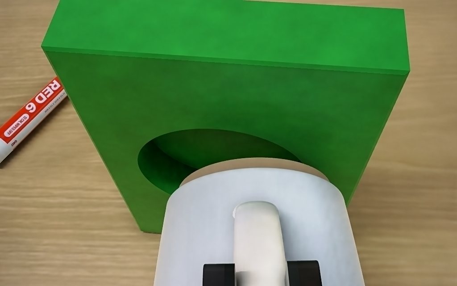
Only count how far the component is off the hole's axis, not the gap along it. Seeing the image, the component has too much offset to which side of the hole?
The right

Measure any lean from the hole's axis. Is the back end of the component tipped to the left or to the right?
right

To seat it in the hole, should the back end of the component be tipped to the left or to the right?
left

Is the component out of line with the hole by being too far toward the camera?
Yes
